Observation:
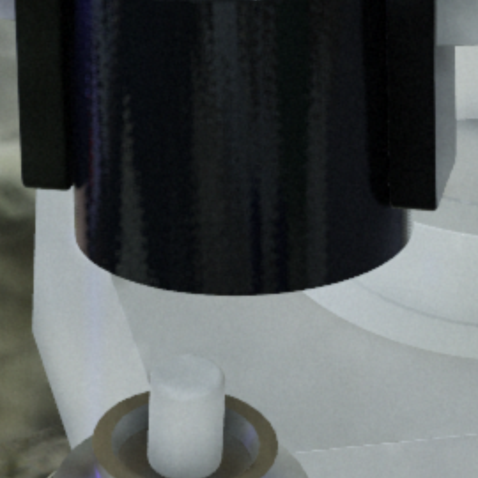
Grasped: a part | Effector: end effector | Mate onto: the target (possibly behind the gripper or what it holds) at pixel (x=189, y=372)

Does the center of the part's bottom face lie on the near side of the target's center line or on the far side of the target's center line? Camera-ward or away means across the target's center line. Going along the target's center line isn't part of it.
near side
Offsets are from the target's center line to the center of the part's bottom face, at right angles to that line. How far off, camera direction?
7.1 mm too close to the camera.
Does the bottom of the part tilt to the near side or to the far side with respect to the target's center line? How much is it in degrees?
12° to the near side
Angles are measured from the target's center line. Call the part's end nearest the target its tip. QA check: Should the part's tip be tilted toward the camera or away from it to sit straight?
The tip should be tilted 12° away from the camera.
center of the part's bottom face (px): (244, 229)
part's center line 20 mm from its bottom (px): (241, 107)
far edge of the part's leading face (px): (250, 166)
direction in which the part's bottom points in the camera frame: [0.01, 0.91, 0.41]
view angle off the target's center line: 54°
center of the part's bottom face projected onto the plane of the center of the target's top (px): (233, 401)
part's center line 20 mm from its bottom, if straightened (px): (251, 120)
